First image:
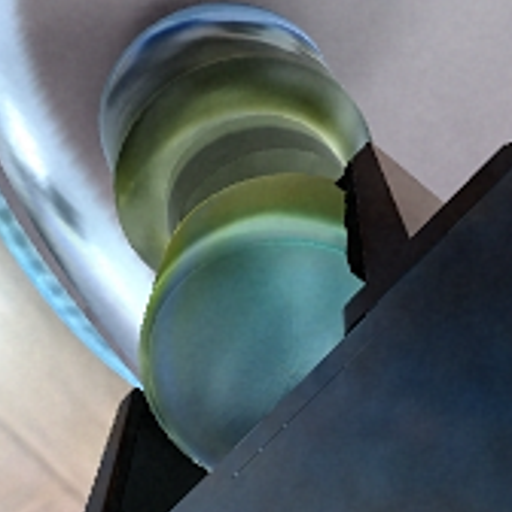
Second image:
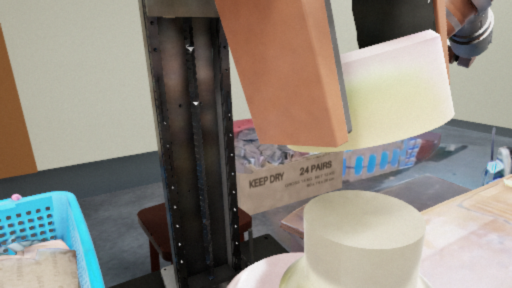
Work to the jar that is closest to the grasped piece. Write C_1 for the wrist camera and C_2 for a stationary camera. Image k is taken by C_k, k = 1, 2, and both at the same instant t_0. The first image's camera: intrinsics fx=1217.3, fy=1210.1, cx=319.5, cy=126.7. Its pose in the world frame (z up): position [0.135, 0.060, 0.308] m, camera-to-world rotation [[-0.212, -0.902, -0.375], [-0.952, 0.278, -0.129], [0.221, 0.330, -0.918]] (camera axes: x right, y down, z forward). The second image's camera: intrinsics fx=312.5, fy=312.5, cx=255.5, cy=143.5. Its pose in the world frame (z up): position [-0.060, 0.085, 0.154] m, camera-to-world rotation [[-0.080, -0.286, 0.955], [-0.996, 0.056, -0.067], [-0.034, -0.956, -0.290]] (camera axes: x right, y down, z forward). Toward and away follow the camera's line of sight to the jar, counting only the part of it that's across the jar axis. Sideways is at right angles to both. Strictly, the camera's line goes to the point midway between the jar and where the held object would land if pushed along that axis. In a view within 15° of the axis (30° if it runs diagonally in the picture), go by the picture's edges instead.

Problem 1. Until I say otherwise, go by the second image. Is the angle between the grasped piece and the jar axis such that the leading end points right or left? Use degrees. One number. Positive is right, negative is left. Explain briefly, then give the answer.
Leading end at [362, 126]
20 mm back along its center line: [349, 62]
If it were straight, that would be at [366, 60]
The difference has a component of 17.8 px left
At about 3.55 px/mm, that's 17.8 / 3.55 = 5.0 mm
Its rear end leans asin(5.0 / 20) = 14° that way, so its leading end points right
Answer: 14
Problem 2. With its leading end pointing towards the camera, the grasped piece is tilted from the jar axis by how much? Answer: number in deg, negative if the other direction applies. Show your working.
If it were straight, the grasped piece would be seen about 76° from end-on
It's seen about 77° from end-on
Its rear end leans 77 - 76 = 1° away from the camera, so its leading end points towards the camera
Answer: 1
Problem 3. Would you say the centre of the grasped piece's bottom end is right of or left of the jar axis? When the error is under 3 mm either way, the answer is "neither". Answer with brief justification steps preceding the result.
Leading end at [362, 126], jar at [361, 214]
Gap along the axis ≈ 29.6 mm
Pushed straight on, it lands at [356, 211]
Its miss has a component of 5.3 px left
Scale that way ≈ 3.16 px/mm
Offset = 5.3 / 3.16 = 1.7 mm
Answer: neither
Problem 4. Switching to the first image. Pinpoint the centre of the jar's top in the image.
[274, 241]
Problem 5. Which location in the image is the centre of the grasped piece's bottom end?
[298, 306]
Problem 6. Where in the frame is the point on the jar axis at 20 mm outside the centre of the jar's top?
[295, 289]
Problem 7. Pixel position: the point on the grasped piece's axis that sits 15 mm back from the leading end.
[294, 346]
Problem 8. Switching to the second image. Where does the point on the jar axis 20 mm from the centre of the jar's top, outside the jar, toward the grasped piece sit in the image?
[366, 157]
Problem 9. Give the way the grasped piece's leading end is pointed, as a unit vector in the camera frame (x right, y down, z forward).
[0.27, 0.94, 0.19]
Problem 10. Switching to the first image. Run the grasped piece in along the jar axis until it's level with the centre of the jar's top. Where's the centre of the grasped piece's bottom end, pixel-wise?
[266, 233]
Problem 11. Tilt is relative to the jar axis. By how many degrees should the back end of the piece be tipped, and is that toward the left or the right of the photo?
12°, toward the right.
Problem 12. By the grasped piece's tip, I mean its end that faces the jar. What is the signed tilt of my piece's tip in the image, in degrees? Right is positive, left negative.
12°
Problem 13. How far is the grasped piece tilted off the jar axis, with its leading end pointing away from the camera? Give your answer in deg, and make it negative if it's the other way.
8
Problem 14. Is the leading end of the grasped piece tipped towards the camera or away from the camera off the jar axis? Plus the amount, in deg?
8° away
